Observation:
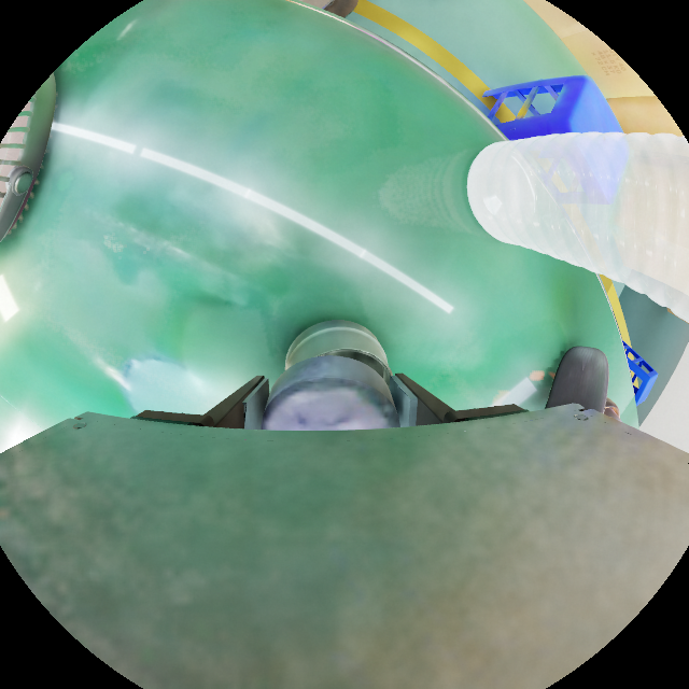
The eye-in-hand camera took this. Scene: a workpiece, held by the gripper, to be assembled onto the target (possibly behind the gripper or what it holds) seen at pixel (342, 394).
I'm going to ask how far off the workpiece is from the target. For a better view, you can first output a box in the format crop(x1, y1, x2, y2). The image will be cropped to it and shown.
crop(170, 280, 390, 500)
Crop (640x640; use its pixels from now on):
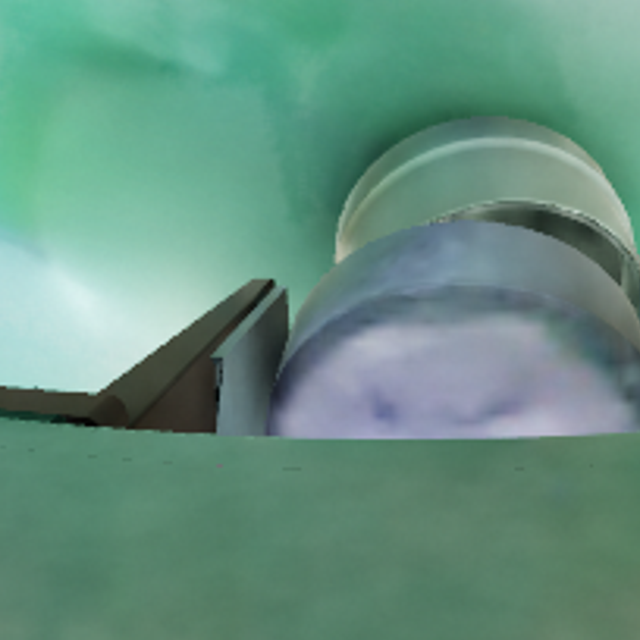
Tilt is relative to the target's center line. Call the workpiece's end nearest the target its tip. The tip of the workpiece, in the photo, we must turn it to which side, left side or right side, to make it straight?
left
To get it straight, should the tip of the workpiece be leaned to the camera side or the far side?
Lean it 4° to the camera side.
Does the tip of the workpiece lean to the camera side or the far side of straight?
It leans to the far side, by 4°.
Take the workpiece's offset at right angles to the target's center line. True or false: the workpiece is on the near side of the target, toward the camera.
True
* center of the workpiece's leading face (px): [467, 382]
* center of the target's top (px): [502, 334]
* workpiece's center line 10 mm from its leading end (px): [467, 421]
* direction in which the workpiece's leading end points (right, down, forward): [-0.05, -0.42, 0.91]
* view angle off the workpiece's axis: 39°
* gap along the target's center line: 12.8 mm
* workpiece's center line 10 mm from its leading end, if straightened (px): [474, 422]
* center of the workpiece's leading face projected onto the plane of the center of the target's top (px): [458, 336]
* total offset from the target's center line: 8.2 mm
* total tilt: 8°
